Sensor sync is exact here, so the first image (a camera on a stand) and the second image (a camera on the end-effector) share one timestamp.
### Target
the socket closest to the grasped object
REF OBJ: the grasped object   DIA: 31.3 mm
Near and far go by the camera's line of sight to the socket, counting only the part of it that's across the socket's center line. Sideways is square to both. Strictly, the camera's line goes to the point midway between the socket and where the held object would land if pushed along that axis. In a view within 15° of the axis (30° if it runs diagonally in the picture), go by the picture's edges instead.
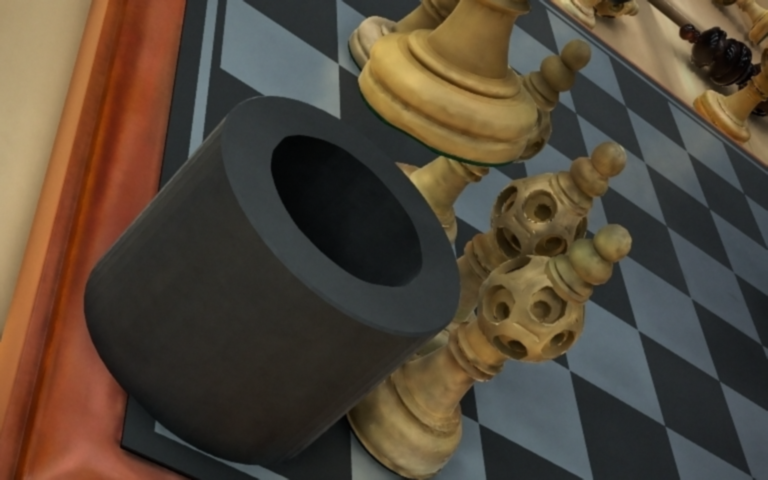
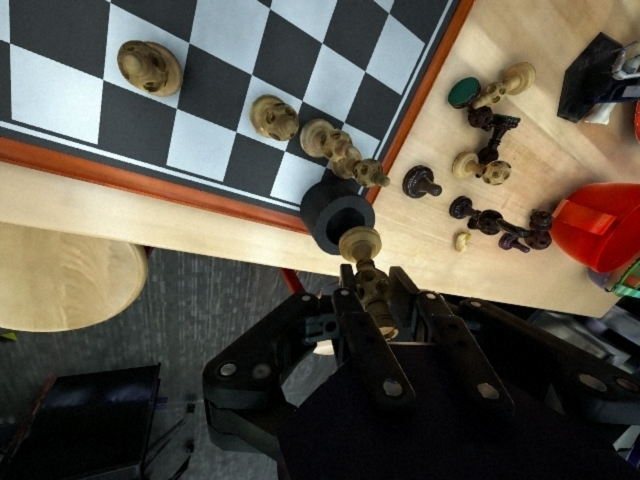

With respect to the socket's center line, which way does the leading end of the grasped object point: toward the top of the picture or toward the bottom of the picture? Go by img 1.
down
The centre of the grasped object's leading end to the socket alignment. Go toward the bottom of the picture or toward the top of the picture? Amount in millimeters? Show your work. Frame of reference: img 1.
Leading end at (439, 119), socket at (349, 209)
Gap along the axis ≈ 24.9 mm
Pushed straight in, it lands at (350, 207)
Its miss has a component of 0.7 px toward the top of the picture
Scale that way ≈ 5.46 px/mm
Offset = 0.7 / 5.46 = 0.1 mm
Answer: down, 0.1 mm
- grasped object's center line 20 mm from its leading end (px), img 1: (486, 16)
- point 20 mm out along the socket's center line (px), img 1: (420, 139)
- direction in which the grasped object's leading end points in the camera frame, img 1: [-0.37, 0.81, 0.46]
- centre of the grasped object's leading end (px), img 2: (359, 241)
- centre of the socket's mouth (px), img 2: (345, 227)
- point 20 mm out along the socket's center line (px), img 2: (356, 238)
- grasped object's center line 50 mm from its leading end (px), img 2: (373, 295)
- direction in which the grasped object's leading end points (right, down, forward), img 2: [-0.07, -0.66, 0.75]
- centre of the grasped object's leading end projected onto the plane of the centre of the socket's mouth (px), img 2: (345, 226)
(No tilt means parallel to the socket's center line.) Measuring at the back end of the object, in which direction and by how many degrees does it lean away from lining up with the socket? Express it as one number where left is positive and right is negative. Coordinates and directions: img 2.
+19°
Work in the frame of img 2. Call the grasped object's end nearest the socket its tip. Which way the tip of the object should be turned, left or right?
It should be turned to the left.
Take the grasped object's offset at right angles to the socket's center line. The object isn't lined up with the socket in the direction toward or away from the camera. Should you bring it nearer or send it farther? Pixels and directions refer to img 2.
Farther
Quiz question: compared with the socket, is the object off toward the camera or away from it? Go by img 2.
Toward it
